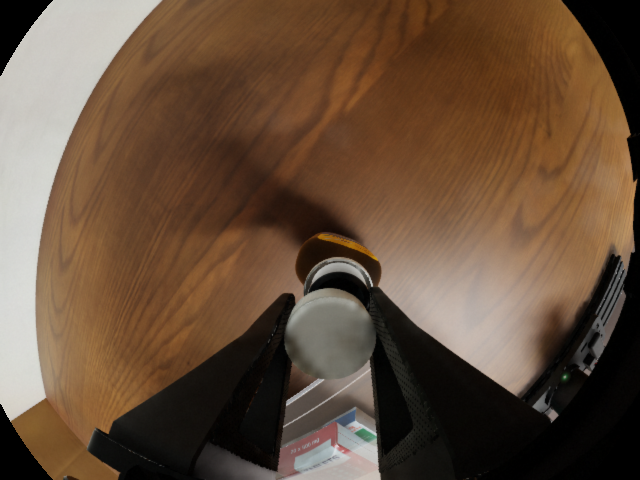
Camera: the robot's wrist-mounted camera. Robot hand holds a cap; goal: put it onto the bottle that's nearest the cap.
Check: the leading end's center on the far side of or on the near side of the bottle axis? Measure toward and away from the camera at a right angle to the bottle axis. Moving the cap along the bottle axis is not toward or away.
Far side
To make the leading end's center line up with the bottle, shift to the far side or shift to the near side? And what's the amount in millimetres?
Near side, 8.4 mm
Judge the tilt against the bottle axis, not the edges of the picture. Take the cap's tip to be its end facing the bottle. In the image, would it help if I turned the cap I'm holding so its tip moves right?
Yes
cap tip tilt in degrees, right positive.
-4
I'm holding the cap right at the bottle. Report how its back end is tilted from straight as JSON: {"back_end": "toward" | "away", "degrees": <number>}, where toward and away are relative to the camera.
{"back_end": "toward", "degrees": 8}
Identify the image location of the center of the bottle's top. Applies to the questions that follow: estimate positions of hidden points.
(338, 303)
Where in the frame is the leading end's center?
(329, 328)
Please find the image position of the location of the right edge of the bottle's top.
(371, 304)
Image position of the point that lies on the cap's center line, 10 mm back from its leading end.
(330, 337)
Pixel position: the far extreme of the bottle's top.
(336, 332)
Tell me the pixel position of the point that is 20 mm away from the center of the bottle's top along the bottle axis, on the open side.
(338, 326)
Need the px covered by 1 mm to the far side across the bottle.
2.5
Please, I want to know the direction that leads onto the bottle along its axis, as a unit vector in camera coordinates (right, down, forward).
[0.07, -0.10, 0.99]
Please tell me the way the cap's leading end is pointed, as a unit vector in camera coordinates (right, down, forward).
[0.01, 0.04, 1.00]
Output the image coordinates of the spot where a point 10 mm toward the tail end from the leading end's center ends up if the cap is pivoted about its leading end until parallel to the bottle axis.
(328, 341)
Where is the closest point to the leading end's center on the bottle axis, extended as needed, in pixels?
(338, 307)
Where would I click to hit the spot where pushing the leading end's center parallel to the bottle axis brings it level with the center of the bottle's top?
(329, 322)
